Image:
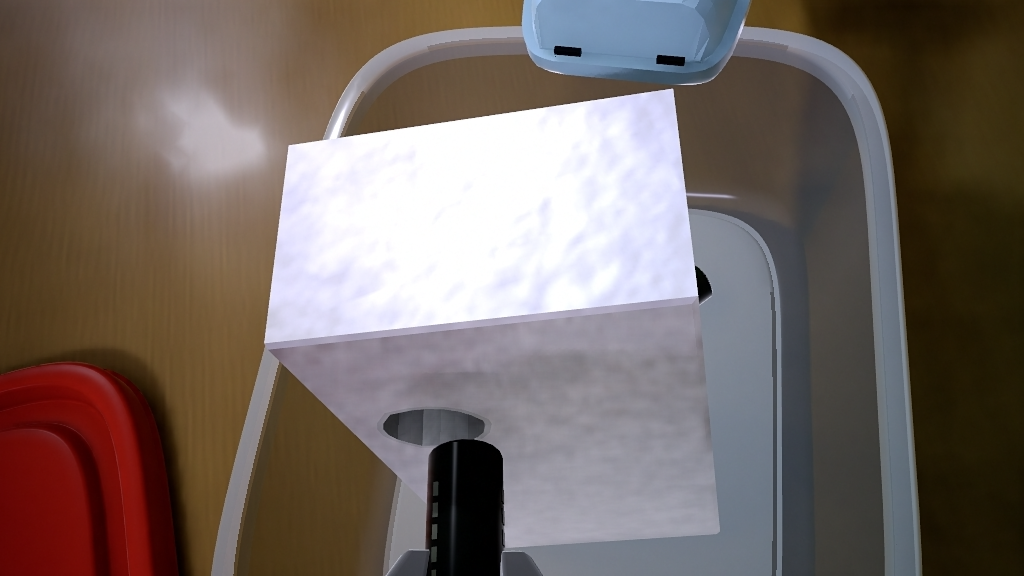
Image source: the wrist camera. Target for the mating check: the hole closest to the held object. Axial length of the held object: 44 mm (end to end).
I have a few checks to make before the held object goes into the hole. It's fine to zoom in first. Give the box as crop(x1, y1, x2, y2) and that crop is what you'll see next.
crop(280, 196, 660, 576)
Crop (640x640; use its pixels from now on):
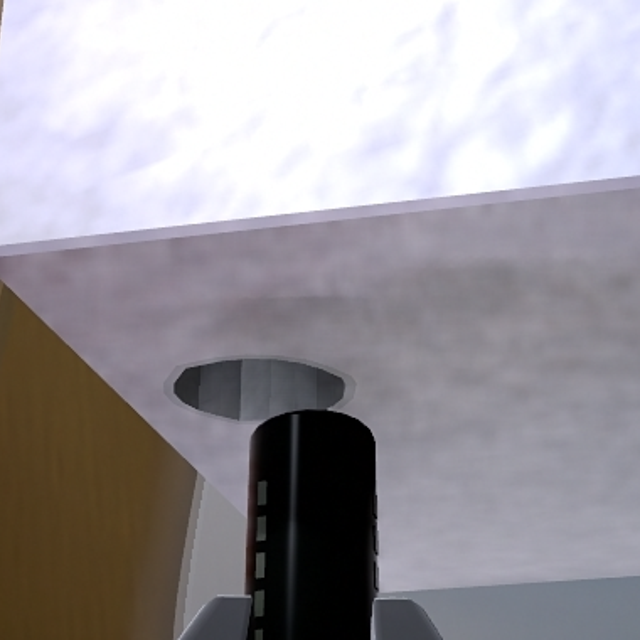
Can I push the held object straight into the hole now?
No. Swing the held object's tail end 10.3° to the far side, pivoting on its leading end. Move the held object 4.7 mm left and 7.8 mm to the far side. Then guide it straight in.
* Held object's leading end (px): [312, 424]
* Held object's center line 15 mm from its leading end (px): [311, 597]
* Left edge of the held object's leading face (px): [251, 423]
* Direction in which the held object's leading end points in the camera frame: [-0.02, -0.77, 0.63]
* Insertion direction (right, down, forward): [-0.01, -0.88, 0.48]
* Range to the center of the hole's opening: 14.4 cm
